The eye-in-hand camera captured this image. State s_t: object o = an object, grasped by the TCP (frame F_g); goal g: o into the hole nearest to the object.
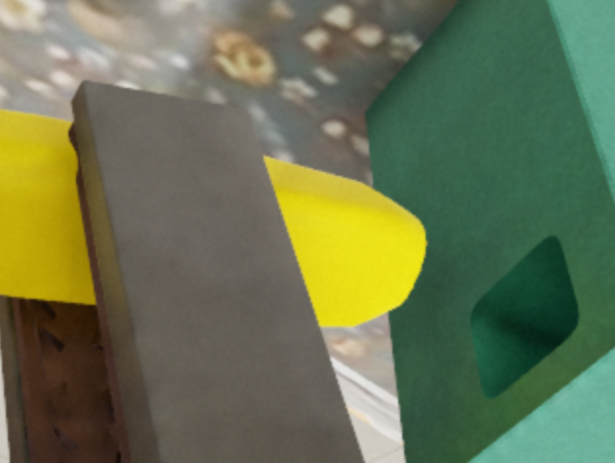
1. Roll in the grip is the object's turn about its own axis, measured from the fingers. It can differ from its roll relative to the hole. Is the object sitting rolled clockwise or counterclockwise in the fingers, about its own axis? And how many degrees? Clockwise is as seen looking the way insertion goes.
counterclockwise, 27 degrees
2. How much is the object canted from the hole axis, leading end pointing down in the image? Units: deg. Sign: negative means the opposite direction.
-9
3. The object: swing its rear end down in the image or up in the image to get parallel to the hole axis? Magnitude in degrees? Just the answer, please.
up, 9 degrees
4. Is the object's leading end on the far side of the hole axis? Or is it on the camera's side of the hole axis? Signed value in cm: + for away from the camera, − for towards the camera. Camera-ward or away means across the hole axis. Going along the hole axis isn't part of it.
0.35
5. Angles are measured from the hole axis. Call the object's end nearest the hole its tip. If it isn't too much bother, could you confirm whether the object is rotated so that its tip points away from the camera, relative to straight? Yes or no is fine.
Yes
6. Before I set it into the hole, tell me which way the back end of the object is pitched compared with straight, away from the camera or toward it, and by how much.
Toward the camera by 9°
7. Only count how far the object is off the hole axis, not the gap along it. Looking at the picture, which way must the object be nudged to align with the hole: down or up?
Down
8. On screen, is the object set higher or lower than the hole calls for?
higher
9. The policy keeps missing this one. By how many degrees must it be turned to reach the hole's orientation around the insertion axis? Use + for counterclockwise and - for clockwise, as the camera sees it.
-25°
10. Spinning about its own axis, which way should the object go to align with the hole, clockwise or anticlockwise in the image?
It should go clockwise.
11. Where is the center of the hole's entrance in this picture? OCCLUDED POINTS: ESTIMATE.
(520, 317)
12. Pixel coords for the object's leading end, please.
(397, 260)
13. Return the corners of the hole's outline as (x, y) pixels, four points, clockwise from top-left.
(467, 310), (556, 227), (583, 325), (485, 407)
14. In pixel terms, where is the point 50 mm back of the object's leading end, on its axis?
(37, 205)
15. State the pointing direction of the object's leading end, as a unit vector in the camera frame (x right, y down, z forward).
[0.87, 0.16, 0.47]
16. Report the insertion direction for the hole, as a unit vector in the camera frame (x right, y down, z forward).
[0.89, 0.32, 0.32]
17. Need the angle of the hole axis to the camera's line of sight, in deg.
55 degrees
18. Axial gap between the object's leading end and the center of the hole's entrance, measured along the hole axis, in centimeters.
1.86 cm
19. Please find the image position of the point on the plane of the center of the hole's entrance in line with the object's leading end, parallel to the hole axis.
(510, 300)
